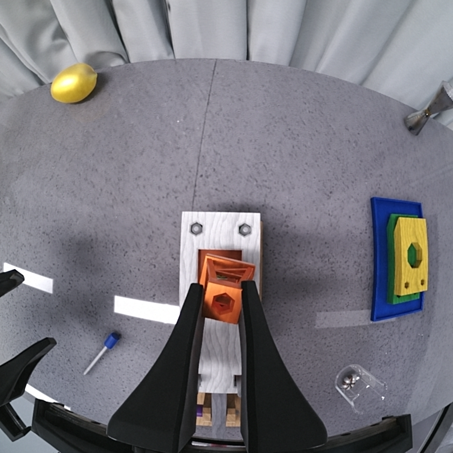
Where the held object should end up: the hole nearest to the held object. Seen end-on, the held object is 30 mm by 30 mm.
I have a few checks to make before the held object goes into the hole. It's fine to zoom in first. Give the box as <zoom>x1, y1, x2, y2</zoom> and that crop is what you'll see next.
<zoom>170, 220, 290, 340</zoom>
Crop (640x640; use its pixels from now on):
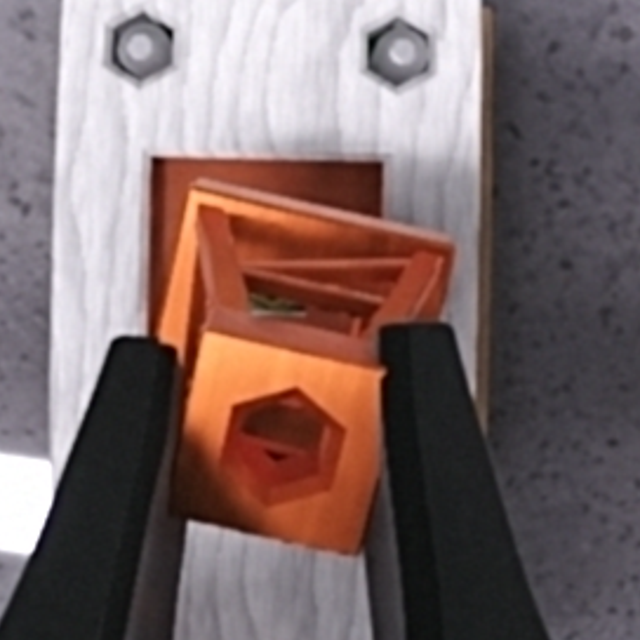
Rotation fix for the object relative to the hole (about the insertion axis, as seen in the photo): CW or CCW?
CCW
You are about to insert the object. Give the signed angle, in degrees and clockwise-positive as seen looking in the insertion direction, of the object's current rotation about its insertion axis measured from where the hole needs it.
+11.7°
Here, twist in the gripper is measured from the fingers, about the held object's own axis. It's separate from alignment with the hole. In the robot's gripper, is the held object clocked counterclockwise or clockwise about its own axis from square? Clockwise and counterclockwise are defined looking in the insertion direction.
Clockwise
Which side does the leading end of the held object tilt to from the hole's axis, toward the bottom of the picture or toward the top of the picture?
Up
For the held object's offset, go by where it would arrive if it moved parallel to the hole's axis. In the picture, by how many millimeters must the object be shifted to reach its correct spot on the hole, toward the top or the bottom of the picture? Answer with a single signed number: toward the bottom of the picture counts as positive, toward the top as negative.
-5.2 mm
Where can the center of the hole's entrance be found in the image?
(264, 276)
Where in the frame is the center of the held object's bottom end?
(294, 330)
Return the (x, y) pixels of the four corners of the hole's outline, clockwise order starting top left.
(145, 150), (389, 156), (384, 399), (139, 392)
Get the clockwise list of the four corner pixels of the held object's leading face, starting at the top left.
(195, 176), (451, 234), (389, 474), (142, 418)
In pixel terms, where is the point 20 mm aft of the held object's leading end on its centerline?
(289, 377)
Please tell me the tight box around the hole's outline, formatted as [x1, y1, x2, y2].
[139, 150, 389, 399]
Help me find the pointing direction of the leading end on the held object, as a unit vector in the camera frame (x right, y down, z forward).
[0.02, 0.01, 1.00]
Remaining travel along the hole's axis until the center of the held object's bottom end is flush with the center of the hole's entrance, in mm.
Unclear when looking along the axis: roughly 14 to 31 mm. A side view would help.
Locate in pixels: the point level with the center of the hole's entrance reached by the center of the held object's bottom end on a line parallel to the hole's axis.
(294, 316)
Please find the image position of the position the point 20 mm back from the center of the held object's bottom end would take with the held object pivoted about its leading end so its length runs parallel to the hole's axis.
(293, 351)
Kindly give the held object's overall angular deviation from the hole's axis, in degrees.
7.8
